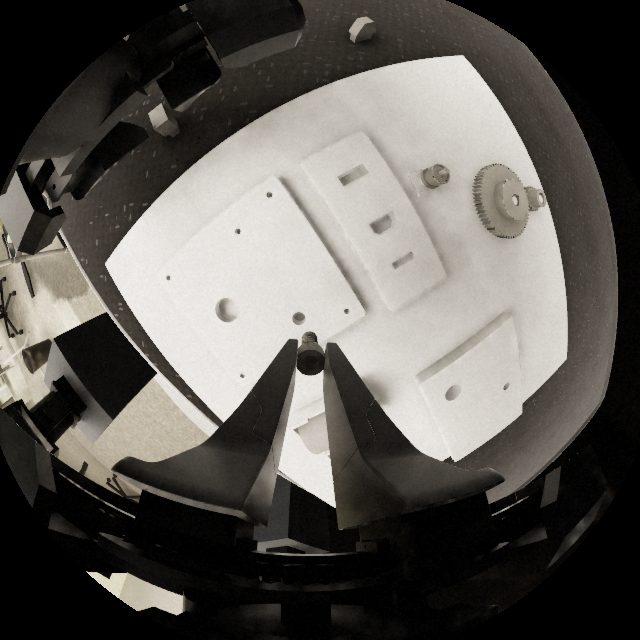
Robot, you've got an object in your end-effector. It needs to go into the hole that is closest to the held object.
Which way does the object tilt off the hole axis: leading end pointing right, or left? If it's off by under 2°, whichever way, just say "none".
none
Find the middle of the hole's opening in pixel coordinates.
(299, 318)
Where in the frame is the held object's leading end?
(309, 338)
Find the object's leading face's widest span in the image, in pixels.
15 px
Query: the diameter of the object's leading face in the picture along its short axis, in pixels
14 px
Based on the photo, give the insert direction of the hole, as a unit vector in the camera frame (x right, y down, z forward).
[-0.04, -0.31, 0.95]
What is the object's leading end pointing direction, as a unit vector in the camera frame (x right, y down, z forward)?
[-0.06, -0.30, 0.95]
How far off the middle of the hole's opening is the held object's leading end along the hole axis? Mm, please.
33.3 mm
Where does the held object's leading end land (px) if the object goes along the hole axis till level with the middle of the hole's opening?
(309, 318)
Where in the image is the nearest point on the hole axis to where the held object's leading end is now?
(296, 338)
